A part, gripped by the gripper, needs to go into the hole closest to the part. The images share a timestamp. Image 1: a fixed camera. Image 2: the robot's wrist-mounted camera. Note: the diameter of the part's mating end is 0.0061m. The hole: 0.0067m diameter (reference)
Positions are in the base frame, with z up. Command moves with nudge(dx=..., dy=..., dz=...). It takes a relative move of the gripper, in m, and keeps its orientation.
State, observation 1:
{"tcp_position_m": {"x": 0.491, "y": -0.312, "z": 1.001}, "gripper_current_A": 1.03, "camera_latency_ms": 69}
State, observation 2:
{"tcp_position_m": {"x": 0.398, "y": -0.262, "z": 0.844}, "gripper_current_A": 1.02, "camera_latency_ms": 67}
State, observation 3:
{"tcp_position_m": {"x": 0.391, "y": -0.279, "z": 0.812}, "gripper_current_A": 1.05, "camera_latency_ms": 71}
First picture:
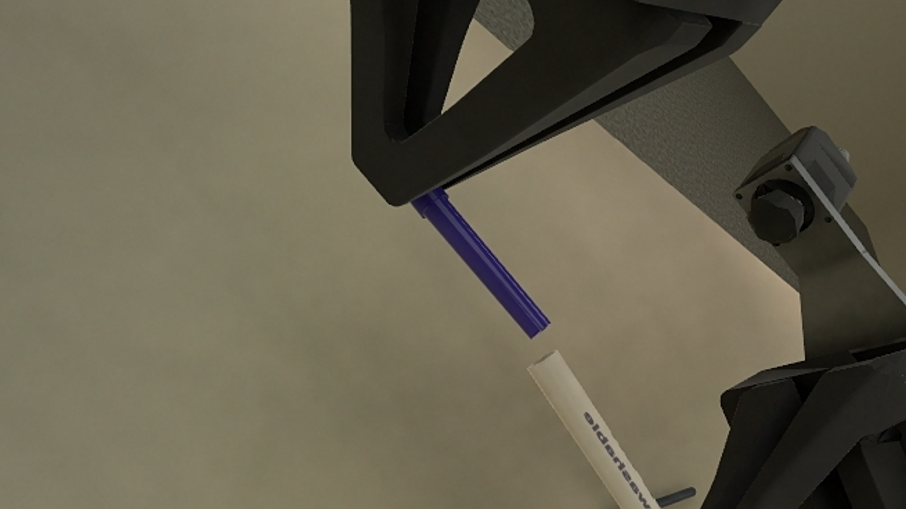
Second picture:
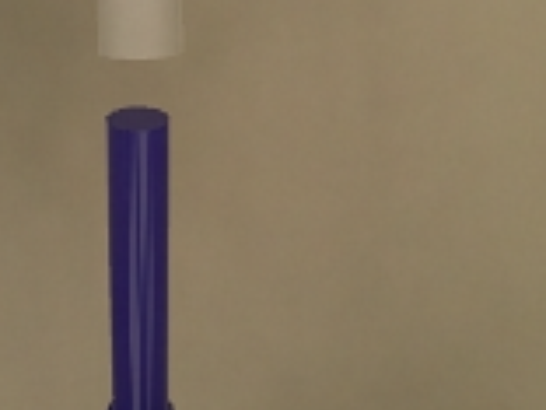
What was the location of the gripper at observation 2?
{"x": 0.398, "y": -0.262, "z": 0.844}
